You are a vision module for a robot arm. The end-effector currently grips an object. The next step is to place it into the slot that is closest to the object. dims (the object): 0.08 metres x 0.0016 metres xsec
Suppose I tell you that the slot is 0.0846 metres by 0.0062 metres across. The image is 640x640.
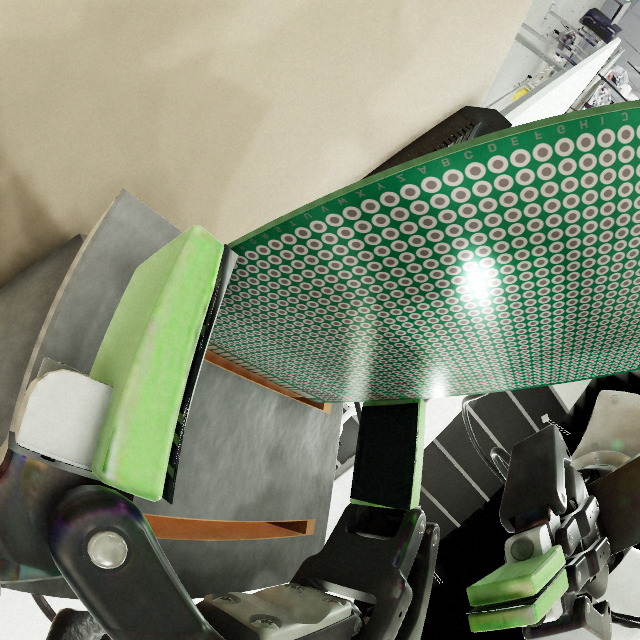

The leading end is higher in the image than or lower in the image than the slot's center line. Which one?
higher
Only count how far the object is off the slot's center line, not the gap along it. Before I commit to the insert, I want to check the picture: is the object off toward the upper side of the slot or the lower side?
It's off toward the upper side in the picture.
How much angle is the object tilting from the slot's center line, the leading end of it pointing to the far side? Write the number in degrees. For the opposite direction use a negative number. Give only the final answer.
1.6
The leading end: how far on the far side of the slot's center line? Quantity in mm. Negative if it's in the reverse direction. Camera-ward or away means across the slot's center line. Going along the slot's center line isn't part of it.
-6
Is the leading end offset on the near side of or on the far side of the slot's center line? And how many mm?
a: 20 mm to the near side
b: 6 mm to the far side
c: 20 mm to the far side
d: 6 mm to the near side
d
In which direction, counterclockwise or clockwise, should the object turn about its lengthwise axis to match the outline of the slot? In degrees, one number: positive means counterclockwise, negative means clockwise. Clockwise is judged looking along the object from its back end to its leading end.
1.7
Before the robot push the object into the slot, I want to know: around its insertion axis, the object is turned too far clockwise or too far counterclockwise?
Too far clockwise
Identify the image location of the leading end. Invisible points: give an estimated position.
(241, 364)
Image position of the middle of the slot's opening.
(252, 371)
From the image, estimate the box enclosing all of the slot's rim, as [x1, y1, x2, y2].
[138, 304, 325, 410]
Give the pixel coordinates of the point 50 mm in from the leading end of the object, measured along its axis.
(386, 346)
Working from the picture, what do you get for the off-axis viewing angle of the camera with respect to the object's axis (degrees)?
39.0 deg
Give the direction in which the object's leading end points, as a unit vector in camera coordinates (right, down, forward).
[-0.79, 0.17, 0.59]
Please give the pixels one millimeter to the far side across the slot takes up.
2.2
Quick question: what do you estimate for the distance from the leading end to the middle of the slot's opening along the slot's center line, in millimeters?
2 mm
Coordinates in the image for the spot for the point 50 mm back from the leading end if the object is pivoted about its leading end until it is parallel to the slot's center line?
(389, 346)
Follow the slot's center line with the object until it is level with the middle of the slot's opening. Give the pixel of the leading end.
(238, 364)
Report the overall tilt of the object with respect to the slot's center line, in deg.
1.6 deg
